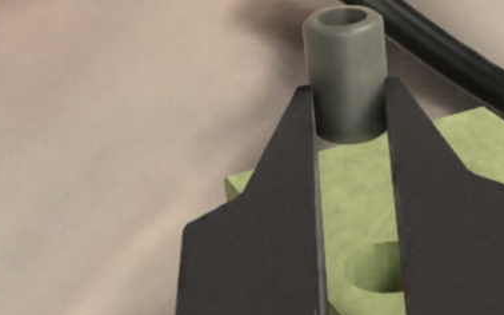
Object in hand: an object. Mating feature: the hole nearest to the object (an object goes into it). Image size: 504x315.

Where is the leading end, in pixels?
x=352, y=129
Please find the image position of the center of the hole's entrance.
x=390, y=266
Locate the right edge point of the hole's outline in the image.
x=438, y=262
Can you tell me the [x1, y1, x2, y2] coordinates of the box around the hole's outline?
[342, 241, 438, 293]
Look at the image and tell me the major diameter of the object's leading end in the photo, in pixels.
78
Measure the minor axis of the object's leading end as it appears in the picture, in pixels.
33
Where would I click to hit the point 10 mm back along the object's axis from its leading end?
x=345, y=53
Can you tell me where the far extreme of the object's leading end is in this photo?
x=351, y=113
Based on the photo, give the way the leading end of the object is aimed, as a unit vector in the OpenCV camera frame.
[0.08, 0.93, 0.35]
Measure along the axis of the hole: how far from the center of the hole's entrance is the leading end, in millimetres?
19 mm
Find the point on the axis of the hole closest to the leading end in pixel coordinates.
x=380, y=133
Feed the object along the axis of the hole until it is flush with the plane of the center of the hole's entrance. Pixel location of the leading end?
x=363, y=261
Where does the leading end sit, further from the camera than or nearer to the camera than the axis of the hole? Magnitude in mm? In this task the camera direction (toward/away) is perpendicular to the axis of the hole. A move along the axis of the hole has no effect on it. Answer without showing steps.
2 mm further
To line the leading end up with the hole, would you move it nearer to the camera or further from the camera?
Nearer
